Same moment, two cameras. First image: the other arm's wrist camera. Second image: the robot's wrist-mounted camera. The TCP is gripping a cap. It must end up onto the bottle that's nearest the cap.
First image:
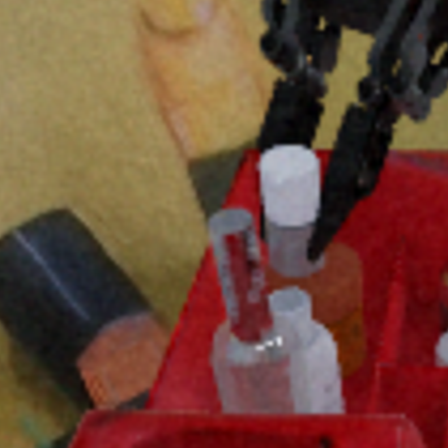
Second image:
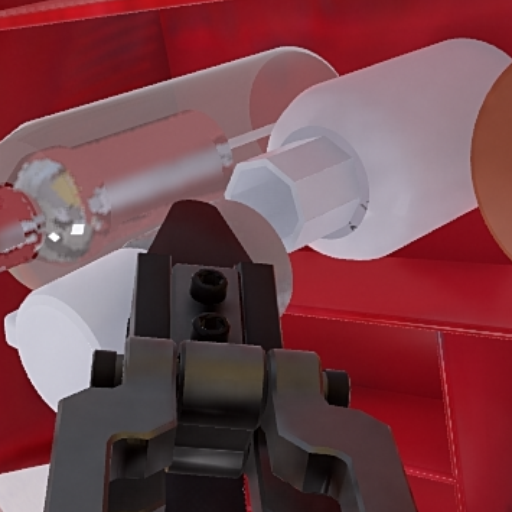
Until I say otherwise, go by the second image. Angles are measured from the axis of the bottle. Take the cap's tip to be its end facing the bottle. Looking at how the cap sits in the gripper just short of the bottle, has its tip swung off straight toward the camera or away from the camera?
Its tip has swung 2° toward the camera.

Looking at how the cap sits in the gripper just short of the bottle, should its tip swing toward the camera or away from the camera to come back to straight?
Its tip should swing 2° away from the camera.

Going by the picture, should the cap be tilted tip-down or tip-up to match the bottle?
tip-down

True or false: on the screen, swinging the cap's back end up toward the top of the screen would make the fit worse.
False

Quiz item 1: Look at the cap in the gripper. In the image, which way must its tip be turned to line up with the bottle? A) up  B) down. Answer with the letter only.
B

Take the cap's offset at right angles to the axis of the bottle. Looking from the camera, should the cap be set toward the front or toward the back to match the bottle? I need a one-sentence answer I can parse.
It should be set toward the back.

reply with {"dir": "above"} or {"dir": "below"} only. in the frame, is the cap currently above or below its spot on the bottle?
{"dir": "below"}

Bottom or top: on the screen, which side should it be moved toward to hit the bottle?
top
